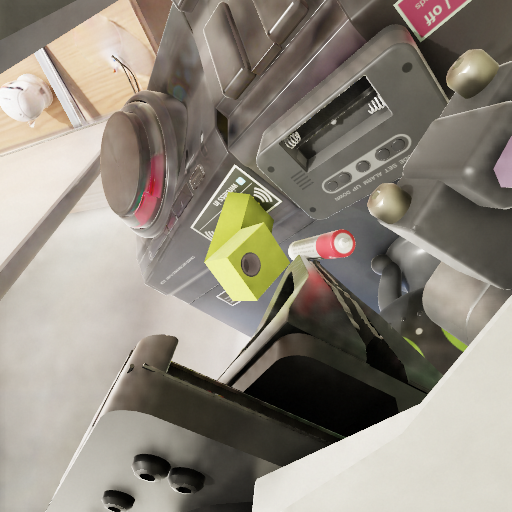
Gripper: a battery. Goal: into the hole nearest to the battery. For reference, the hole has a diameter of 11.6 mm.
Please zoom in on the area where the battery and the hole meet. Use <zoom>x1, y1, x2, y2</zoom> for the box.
<zoom>230, 170, 400, 340</zoom>
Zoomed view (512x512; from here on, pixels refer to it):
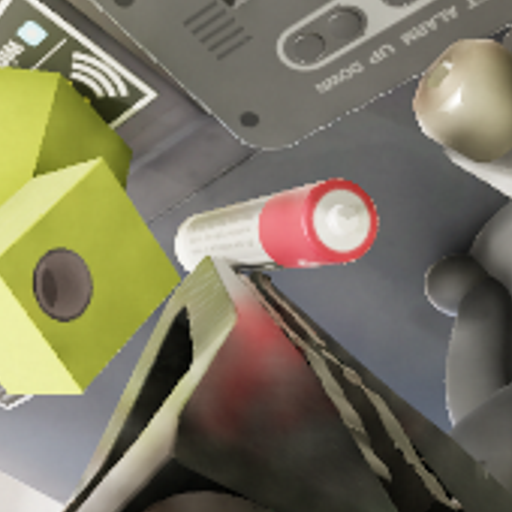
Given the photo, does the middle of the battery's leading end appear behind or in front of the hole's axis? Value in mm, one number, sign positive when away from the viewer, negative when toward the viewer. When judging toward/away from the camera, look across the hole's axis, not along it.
8.9
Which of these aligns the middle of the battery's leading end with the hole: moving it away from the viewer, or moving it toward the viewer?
Toward
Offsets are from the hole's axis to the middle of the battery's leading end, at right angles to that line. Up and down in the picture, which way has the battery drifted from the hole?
Up
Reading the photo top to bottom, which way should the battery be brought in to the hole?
Toward the bottom
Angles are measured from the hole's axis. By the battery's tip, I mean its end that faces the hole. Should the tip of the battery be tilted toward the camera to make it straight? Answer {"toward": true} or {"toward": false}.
{"toward": true}
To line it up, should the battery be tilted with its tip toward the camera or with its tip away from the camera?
Tilt it 22° with its tip toward the camera.
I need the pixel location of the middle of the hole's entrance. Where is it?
(63, 284)
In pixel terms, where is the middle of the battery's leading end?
(204, 245)
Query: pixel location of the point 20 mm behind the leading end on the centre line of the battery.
(258, 235)
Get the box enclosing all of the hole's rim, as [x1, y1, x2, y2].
[36, 252, 89, 317]
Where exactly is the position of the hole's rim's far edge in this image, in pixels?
(89, 280)
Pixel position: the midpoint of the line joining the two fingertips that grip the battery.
(219, 297)
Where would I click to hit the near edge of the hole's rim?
(36, 289)
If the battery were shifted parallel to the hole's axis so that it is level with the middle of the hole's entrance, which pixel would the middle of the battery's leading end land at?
(99, 263)
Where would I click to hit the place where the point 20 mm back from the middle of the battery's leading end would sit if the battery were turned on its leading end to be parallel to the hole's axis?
(299, 229)
